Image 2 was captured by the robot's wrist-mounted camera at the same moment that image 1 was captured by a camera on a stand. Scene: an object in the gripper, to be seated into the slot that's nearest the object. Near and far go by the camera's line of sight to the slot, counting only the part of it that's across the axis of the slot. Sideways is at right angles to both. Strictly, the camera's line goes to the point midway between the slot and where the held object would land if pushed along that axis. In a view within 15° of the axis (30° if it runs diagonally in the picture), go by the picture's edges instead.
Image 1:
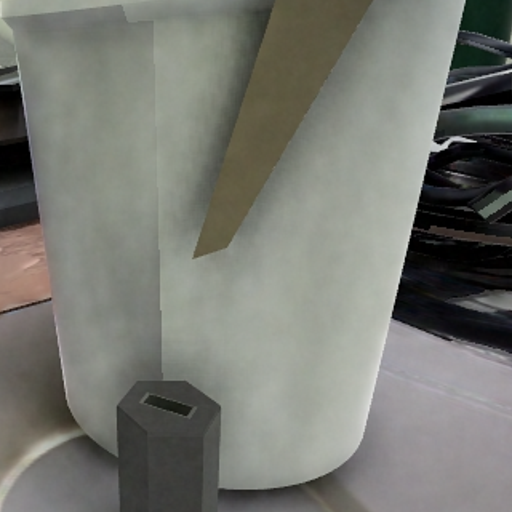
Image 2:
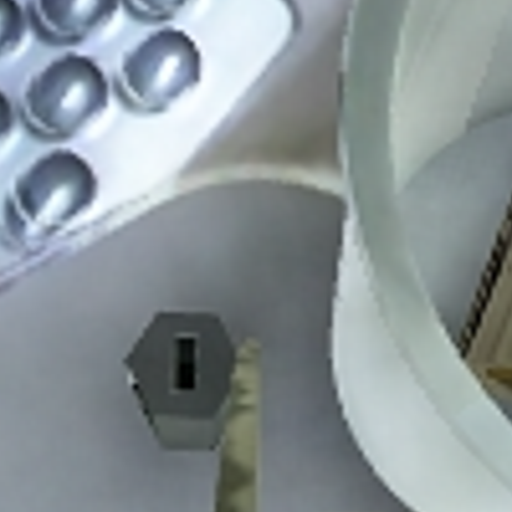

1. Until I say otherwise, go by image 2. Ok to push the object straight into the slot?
Not yet. Tilt the object's top 2° right and 23° up in the image, pivoting on its leading end. Turn it 4° clockwise, as seen from its top. Shift the object 7 mm left and 2 mm up in the image. Then guide it straight in.
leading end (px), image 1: (197, 258)
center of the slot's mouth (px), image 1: (167, 405)
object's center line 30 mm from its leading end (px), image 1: (300, 61)
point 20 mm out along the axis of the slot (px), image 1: (167, 286)
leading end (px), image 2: (250, 345)
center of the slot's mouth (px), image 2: (184, 364)
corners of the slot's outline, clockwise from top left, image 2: (175, 337), (197, 338), (194, 391), (172, 390)
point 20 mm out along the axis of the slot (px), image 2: (181, 331)
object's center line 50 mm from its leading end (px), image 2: (244, 490)
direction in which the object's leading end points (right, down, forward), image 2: [-0.01, -0.28, 0.96]
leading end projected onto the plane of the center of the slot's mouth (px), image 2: (245, 379)
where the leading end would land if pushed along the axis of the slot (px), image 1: (195, 382)
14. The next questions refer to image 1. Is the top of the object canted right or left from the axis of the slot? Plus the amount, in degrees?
right, 21°
